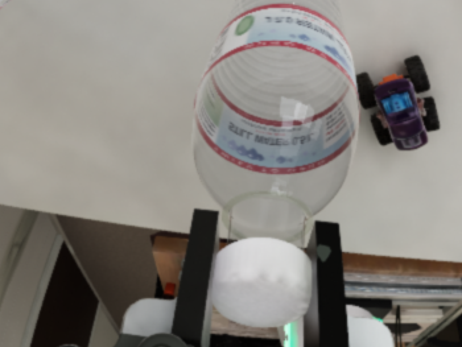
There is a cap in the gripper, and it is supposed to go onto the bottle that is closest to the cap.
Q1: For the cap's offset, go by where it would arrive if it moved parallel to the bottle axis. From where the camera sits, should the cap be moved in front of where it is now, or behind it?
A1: in front
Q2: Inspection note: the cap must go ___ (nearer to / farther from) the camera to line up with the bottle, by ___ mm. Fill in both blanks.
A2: Nearer to, 2 mm
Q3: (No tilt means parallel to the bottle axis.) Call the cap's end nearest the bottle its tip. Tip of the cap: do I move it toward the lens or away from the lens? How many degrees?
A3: Toward the lens, 10°
